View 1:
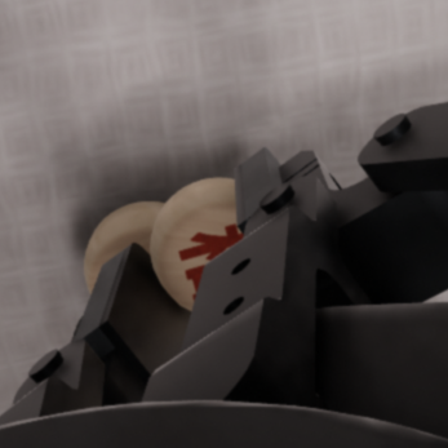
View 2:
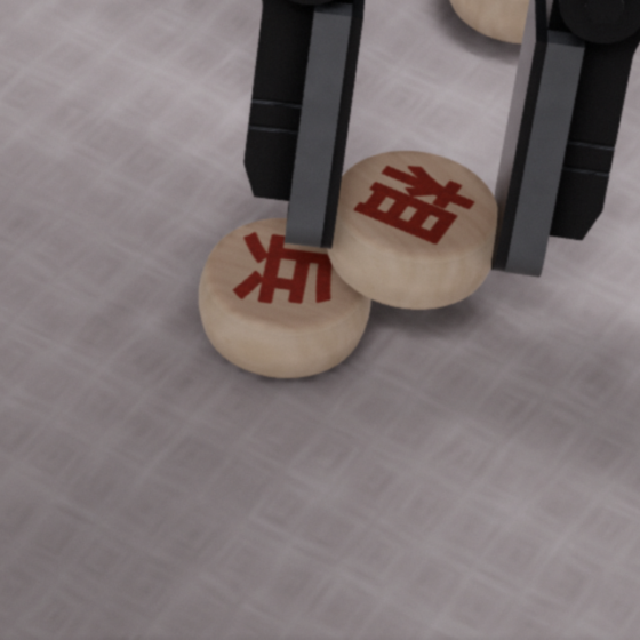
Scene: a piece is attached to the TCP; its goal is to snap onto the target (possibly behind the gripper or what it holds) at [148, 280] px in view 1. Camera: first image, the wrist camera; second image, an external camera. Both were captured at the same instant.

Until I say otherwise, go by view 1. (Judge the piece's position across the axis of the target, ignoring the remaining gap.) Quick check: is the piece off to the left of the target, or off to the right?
It's off to the right.

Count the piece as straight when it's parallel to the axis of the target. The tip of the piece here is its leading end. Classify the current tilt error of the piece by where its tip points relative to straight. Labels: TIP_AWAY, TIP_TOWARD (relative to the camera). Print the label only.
TIP_AWAY

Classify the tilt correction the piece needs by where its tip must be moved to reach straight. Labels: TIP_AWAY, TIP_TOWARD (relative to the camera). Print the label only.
TIP_TOWARD

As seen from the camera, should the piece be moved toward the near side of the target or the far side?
far
